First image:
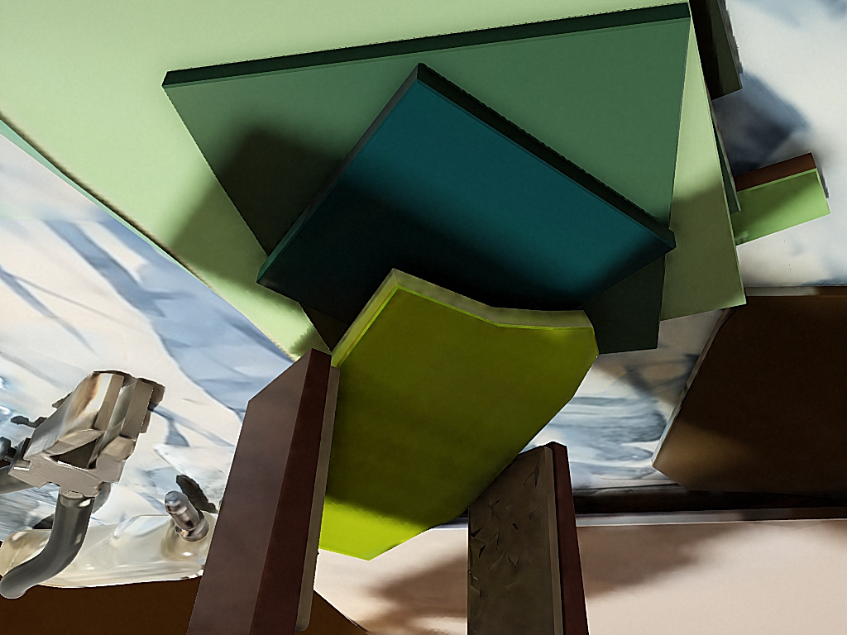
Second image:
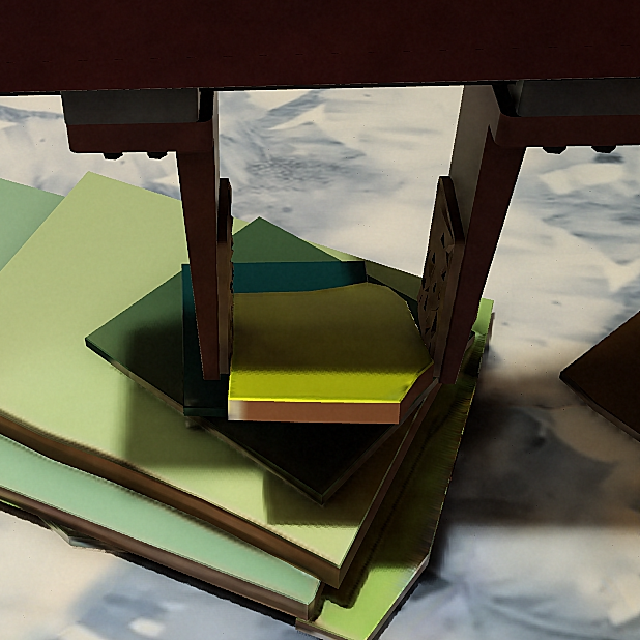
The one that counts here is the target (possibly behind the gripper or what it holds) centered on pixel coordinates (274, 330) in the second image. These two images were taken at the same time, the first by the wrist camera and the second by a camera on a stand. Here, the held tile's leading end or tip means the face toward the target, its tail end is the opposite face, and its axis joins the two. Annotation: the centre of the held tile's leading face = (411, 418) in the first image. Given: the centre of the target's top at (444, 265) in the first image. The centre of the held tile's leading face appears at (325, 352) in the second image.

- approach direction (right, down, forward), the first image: [0.07, -0.82, 0.57]
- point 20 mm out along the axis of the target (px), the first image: (438, 368)
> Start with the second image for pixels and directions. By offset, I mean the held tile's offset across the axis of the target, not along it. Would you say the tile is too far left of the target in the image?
No
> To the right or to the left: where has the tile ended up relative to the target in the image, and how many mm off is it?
To the right, 12.3 mm
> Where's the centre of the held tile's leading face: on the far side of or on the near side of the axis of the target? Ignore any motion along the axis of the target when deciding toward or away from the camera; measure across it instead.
near side
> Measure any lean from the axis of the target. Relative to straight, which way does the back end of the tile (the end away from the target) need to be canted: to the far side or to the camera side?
Camera side
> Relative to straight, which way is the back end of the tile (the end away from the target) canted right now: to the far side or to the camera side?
Far side
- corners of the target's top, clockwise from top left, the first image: (417, 78), (681, 249), (462, 378), (236, 280)
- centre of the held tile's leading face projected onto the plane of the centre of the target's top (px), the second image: (322, 398)
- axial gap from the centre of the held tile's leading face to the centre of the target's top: 16.0 mm
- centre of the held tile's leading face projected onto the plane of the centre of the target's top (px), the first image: (417, 345)
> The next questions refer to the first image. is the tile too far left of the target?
yes
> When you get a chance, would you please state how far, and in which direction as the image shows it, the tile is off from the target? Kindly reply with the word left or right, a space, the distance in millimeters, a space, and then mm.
left 3.9 mm
